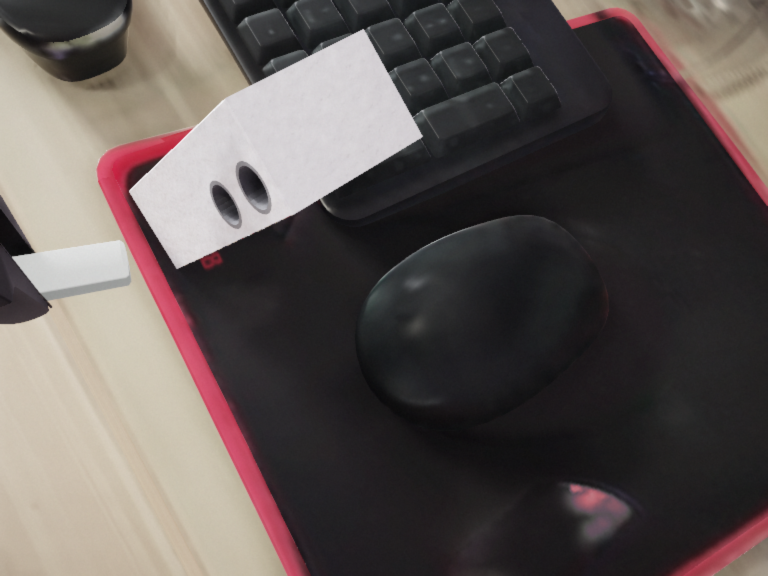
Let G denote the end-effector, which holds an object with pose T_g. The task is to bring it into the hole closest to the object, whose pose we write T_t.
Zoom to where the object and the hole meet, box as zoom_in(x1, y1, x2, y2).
zoom_in(0, 30, 420, 450)
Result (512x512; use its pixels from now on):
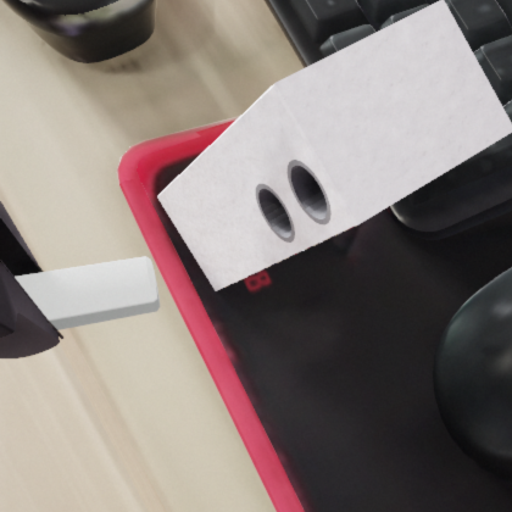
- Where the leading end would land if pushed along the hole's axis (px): (310,196)
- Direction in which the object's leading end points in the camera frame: [0.92, -0.19, 0.35]
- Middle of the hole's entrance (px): (308,192)
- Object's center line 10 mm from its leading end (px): (98,292)
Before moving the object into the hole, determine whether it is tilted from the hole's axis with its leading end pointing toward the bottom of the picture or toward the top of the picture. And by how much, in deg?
Down, 20.4°
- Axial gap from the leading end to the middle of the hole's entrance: 32.9 mm
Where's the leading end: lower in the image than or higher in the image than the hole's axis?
Lower
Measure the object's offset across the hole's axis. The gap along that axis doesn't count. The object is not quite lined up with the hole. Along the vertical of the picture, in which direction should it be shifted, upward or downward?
Upward
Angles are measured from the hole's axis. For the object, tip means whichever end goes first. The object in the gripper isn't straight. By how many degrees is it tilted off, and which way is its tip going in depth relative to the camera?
8.9°, tip toward the camera
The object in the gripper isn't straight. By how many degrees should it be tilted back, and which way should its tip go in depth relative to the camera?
8.9°, tip away from the camera
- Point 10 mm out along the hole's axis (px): (265,217)
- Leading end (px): (158,282)
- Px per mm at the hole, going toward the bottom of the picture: 5.4
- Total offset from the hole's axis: 0.7 mm
